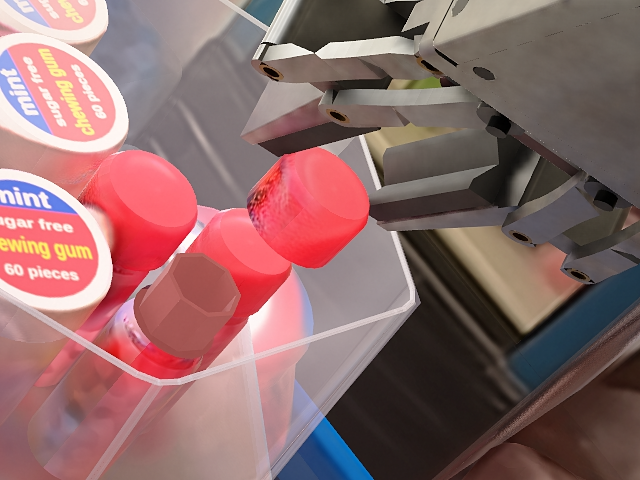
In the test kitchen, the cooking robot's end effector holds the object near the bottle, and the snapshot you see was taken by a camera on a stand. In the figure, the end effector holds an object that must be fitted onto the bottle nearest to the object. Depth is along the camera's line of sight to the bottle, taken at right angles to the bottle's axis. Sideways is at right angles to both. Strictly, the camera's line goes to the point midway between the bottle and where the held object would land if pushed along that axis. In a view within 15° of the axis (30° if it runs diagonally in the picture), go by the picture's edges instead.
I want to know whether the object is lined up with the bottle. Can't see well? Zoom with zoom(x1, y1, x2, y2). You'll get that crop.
zoom(110, 140, 410, 440)
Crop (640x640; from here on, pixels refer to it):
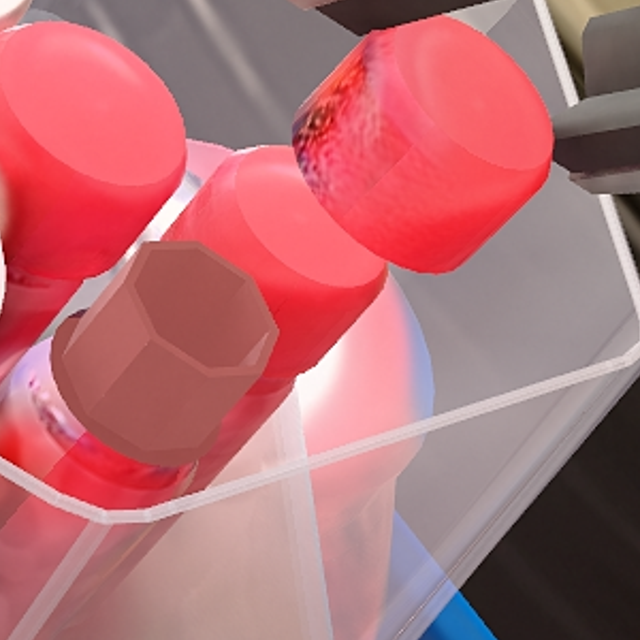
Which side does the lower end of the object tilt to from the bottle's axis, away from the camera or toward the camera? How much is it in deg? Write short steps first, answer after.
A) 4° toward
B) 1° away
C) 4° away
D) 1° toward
Lower end at (382, 184)
20 mm back along its center line: (477, 87)
If it were straight, that would be at (468, 86)
The difference has a component of 5.7 px away from the camera
At about 4.48 px/mm, that's 5.7 / 4.48 = 1.3 mm
Its back end leans asin(1.3 / 20) = 4° that way, so its lower end points toward the camera
Final answer: A
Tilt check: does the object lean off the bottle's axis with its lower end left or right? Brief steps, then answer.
Lower end at (382, 184)
20 mm back along its center line: (477, 87)
If it were straight, that would be at (468, 86)
The difference has a component of 7.9 px right
At about 8.06 px/mm, that's 7.9 / 8.06 = 1.0 mm
Its back end leans asin(1.0 / 20) = 3° that way, so its lower end points left
Final answer: Left
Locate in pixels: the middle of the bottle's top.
(202, 307)
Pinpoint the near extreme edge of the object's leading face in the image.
(342, 233)
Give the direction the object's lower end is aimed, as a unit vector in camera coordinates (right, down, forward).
[-0.60, 0.60, 0.53]
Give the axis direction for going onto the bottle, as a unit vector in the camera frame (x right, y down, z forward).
[-0.54, 0.60, 0.58]
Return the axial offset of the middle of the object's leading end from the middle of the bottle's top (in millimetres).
32.1 mm
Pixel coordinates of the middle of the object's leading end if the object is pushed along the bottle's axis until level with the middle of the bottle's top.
(254, 331)
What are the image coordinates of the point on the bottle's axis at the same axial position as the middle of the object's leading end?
(329, 158)
